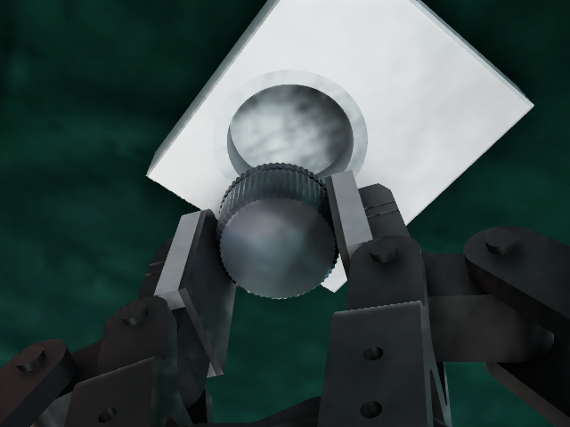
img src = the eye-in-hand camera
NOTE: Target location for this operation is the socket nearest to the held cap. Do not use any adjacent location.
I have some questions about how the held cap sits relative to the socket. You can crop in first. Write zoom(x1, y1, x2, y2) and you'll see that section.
zoom(150, 87, 490, 427)
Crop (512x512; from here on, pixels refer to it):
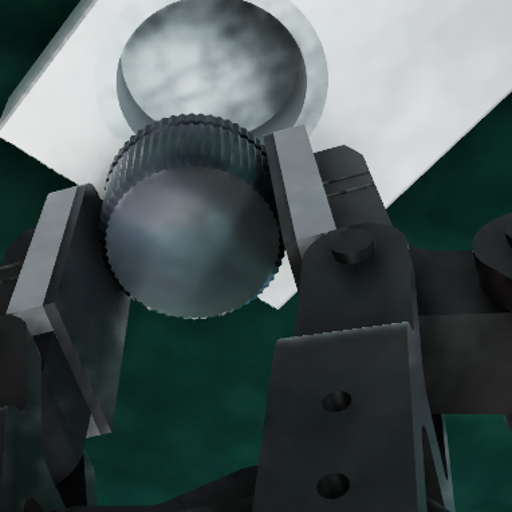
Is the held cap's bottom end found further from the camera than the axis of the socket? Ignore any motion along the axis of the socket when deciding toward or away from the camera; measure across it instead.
Yes
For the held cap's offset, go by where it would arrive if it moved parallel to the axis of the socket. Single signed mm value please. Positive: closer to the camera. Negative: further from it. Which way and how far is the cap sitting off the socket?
-18.7
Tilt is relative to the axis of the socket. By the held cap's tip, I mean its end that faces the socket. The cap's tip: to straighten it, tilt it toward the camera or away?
Toward, by 6.8°.
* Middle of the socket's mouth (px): (211, 86)
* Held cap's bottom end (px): (193, 195)
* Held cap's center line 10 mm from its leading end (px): (193, 223)
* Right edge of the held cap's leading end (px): (282, 196)
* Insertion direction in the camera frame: [0.00, -0.54, 0.84]
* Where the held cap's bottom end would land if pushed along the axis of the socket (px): (194, 184)
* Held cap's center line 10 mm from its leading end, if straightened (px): (192, 229)
